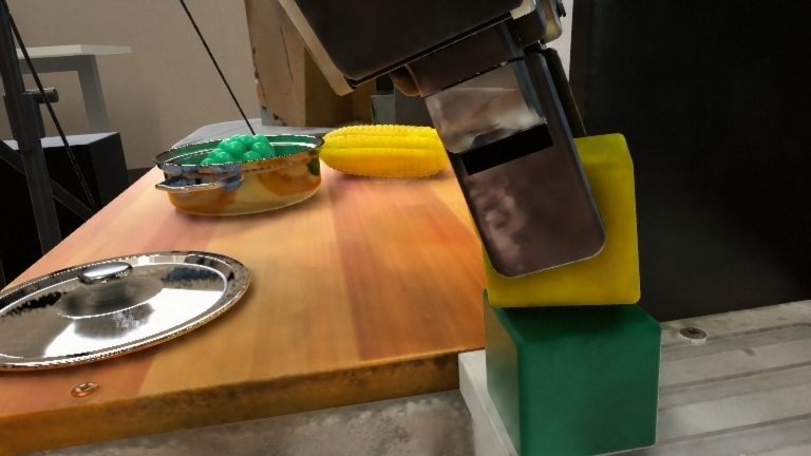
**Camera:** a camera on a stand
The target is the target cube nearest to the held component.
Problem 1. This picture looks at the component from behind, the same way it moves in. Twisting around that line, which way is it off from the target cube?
Clockwise.
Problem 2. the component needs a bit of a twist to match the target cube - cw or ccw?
ccw
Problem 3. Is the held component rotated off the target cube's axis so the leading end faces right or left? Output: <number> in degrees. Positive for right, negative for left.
6
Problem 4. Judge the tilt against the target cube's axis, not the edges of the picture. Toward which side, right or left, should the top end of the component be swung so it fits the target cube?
right
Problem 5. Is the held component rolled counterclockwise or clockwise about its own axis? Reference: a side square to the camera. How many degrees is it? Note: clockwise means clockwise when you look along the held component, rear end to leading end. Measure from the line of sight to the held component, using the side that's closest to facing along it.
Clockwise, 5 degrees
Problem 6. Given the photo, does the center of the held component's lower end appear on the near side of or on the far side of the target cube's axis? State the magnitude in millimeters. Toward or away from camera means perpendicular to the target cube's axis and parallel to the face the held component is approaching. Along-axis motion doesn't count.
Far side, 5.0 mm
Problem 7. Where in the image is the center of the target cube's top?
(564, 301)
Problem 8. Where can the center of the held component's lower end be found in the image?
(564, 280)
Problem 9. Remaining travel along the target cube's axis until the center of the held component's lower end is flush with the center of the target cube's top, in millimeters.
2.9 mm
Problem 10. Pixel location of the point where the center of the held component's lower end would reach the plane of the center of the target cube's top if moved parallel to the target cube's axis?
(564, 292)
